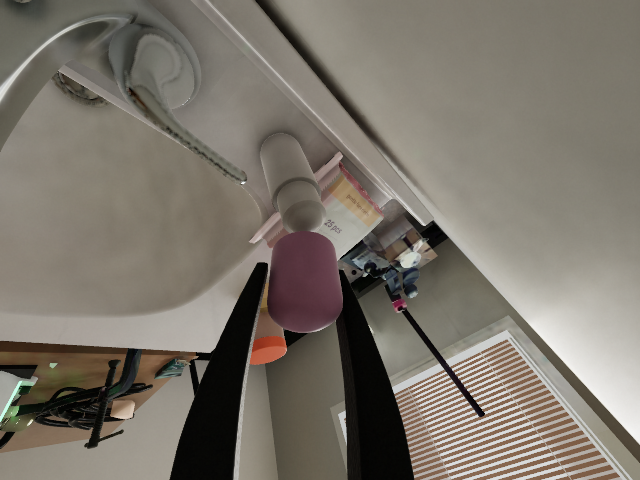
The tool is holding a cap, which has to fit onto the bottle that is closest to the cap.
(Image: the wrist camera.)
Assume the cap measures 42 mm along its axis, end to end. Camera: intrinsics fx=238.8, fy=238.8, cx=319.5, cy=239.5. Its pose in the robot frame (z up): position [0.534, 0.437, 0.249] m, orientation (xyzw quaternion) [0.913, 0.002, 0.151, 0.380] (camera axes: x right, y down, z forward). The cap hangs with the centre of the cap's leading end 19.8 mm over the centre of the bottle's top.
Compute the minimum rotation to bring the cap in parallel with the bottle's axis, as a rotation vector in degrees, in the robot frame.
[3, 12, 0]

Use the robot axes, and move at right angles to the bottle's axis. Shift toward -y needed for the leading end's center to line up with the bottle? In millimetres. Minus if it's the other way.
-0.9

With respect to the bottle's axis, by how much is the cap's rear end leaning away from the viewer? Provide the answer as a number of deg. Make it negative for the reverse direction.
-7

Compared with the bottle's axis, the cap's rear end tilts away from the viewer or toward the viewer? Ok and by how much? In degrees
toward, 7°

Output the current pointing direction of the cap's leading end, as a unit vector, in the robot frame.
[0.21, -0.06, -0.98]

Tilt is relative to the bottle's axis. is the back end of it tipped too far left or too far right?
left

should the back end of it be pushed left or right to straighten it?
right

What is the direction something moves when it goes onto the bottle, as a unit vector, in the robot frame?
[0.00, 0.00, -1.00]

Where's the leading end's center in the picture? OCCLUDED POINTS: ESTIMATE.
[304, 255]

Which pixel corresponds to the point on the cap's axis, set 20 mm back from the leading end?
[304, 282]

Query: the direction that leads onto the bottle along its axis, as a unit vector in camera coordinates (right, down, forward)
[-0.27, -0.69, 0.67]

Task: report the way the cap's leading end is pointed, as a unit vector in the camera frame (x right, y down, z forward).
[-0.07, -0.66, 0.75]

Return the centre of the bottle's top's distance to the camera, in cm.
15.3 cm

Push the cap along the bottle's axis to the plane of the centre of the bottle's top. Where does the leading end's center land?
[296, 232]
